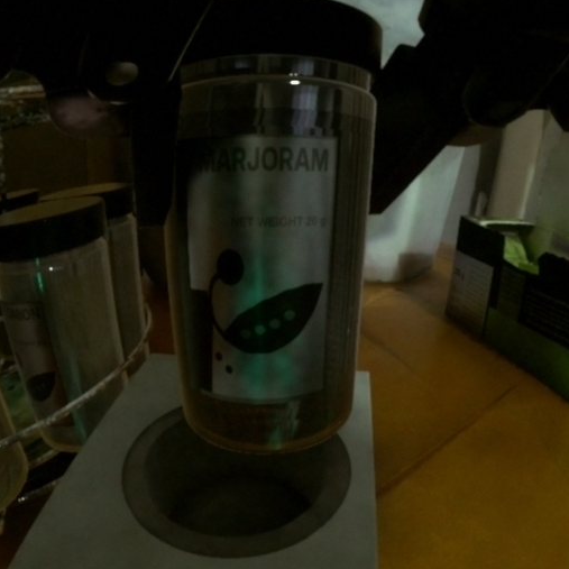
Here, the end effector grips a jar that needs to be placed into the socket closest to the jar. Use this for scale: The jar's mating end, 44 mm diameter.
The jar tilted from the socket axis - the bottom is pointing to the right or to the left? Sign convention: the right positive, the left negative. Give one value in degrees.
1
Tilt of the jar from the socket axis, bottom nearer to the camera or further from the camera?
Nearer
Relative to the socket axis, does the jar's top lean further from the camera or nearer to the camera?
Further
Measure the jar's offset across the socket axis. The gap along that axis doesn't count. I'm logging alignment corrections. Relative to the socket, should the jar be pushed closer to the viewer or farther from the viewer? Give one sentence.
It should be pushed closer to the viewer.
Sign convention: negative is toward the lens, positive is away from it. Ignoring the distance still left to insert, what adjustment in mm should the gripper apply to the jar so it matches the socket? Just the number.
-11
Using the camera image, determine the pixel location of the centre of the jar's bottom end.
[268, 405]
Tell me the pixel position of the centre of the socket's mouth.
[235, 460]
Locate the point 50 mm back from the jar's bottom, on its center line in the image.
[266, 207]
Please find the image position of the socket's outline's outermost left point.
[143, 463]
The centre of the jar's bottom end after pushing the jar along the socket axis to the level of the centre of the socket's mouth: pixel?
[268, 430]
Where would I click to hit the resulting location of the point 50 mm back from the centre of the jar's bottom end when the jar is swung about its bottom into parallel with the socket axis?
[271, 209]
